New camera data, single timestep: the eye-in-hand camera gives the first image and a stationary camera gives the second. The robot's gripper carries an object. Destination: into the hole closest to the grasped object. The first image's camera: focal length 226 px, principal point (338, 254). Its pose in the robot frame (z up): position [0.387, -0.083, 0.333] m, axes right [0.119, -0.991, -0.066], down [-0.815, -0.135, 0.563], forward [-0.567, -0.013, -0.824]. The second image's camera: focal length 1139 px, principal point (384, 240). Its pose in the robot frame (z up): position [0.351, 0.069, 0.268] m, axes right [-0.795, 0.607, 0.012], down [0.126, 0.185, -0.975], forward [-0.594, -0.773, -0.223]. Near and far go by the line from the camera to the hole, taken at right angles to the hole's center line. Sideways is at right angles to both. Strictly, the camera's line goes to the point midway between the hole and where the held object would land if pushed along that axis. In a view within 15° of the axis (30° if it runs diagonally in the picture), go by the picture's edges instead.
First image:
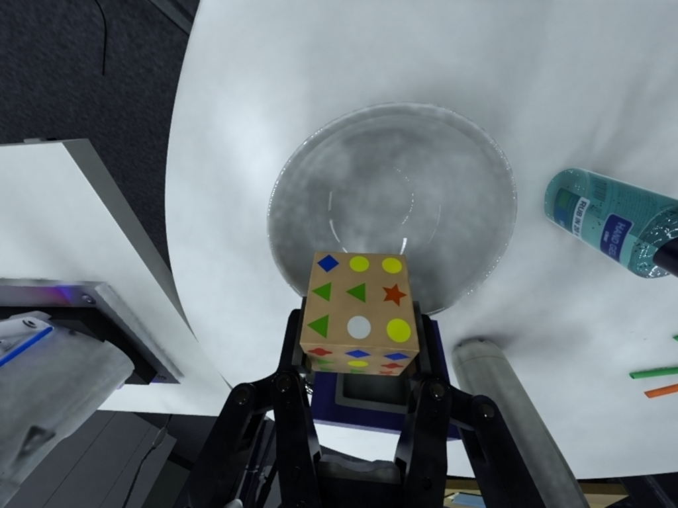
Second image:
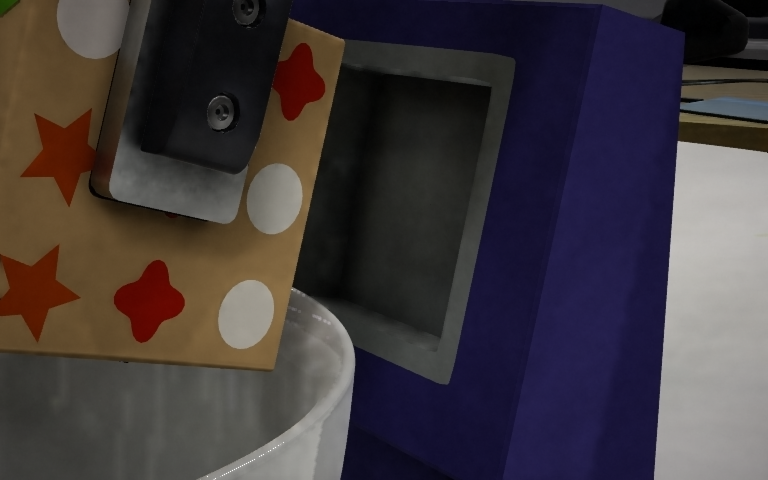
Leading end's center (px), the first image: (356, 331)
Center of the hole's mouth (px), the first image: (376, 364)
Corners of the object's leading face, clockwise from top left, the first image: (322, 295), (391, 297), (399, 376), (313, 371)
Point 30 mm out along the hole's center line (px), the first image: (385, 352)
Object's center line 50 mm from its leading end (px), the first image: (357, 296)
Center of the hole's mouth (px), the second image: (381, 197)
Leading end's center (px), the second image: (213, 185)
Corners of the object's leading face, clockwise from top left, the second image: (156, 28), (352, 41), (281, 373), (98, 305)
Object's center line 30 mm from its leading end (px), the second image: (63, 153)
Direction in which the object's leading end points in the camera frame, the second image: [0.67, 0.13, 0.73]
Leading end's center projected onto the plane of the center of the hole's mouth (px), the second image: (462, 221)
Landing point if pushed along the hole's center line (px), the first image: (345, 359)

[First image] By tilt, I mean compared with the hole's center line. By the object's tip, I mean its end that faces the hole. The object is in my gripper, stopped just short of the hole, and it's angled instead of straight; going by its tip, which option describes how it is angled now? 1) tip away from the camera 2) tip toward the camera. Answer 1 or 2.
1

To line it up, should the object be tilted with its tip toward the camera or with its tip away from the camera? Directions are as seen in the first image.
Tilt it 7.1° with its tip toward the camera.

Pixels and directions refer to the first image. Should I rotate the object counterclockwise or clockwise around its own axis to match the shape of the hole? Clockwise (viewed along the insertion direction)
Clockwise

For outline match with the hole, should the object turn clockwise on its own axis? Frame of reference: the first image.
Yes

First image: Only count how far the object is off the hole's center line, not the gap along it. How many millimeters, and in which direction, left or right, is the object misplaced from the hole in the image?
25.2 mm, left

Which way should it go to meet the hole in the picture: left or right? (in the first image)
Right

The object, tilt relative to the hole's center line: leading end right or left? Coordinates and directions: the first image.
Right

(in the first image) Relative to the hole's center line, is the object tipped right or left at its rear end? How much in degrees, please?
Left, 5.3°

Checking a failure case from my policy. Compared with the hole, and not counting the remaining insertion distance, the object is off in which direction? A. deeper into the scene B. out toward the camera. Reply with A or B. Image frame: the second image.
B
